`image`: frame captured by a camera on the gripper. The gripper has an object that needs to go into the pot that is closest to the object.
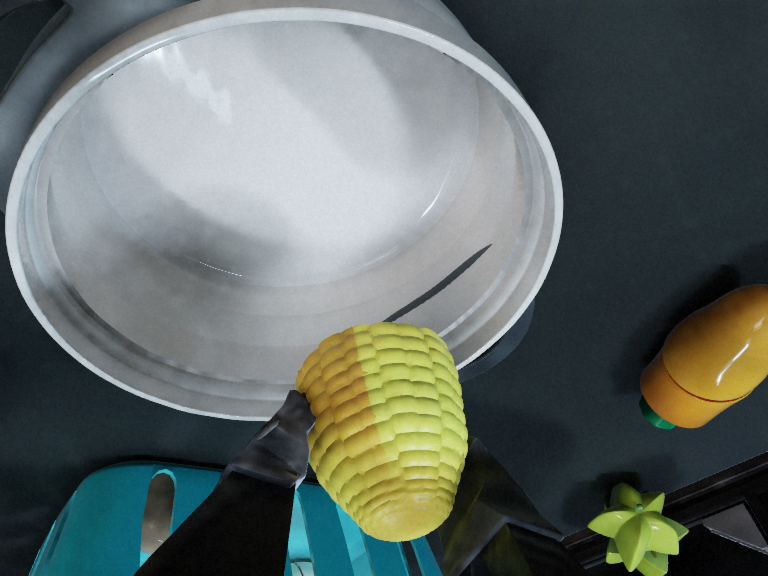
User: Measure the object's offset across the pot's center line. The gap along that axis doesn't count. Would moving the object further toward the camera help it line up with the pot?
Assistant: Yes
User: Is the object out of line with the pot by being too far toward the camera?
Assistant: No
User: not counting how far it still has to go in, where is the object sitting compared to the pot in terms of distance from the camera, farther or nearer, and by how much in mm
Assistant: farther, 22 mm
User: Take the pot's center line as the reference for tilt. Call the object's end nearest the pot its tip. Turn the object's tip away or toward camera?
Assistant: toward
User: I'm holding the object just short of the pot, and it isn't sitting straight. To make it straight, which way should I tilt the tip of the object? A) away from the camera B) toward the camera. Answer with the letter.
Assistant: B
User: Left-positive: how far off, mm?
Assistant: -12 mm
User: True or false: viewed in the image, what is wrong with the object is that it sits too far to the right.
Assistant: True
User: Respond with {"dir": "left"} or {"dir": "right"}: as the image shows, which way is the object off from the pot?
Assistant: {"dir": "right"}
